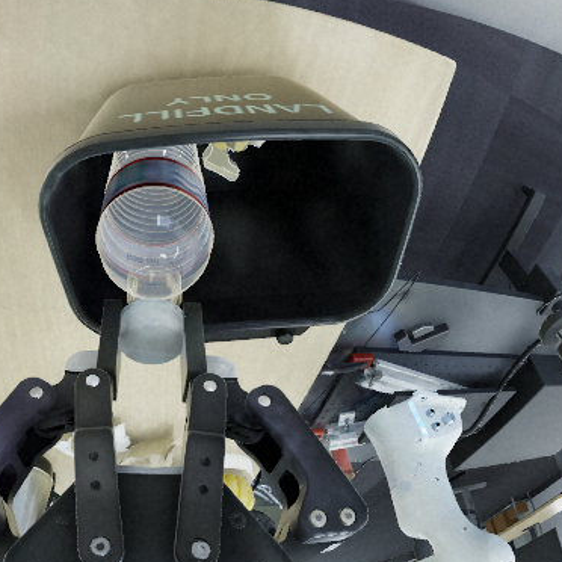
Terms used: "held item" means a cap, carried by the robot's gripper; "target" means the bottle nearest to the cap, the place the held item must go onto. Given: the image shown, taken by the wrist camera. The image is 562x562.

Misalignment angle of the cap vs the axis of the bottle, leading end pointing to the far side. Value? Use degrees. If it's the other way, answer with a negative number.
-1
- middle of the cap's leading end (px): (152, 323)

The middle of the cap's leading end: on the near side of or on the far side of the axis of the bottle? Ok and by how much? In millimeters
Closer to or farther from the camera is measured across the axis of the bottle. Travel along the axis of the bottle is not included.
3.9 mm to the near side

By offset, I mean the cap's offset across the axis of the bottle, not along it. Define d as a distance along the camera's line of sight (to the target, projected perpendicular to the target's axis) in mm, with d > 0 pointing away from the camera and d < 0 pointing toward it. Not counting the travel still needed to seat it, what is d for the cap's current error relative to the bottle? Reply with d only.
-3.9
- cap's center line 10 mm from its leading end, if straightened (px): (152, 340)
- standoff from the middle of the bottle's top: 19.3 mm

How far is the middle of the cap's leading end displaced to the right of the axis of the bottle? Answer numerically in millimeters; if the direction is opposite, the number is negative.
-0.8
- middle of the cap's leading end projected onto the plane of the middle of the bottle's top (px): (152, 292)
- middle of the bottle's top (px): (154, 299)

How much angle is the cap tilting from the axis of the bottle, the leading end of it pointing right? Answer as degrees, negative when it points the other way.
0
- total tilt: 1°
